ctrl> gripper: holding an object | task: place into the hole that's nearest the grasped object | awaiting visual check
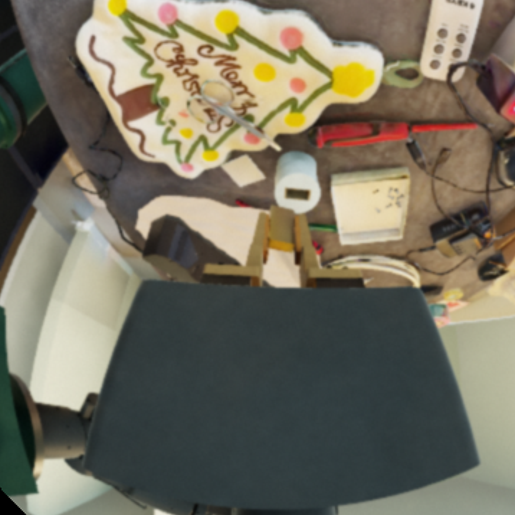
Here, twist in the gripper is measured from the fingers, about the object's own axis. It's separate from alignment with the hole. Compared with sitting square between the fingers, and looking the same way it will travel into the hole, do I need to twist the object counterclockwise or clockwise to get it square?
counterclockwise
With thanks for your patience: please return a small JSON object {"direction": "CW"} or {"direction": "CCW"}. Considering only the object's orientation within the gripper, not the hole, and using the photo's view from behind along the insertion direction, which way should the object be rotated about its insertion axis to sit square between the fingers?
{"direction": "CCW"}
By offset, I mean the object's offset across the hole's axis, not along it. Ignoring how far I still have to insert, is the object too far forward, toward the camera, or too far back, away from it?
It's too far forward.
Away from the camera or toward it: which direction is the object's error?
Toward the camera.
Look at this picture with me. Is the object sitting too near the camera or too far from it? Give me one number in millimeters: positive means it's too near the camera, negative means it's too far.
+4.2 mm
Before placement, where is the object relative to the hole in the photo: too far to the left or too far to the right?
It's too far to the left.
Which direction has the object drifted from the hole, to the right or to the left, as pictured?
It has drifted to the left.
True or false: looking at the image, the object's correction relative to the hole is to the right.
True
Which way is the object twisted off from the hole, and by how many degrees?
Clockwise, 9°
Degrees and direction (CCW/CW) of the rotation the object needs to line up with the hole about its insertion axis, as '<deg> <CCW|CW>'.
9 CCW
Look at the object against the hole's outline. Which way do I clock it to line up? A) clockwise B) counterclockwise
B
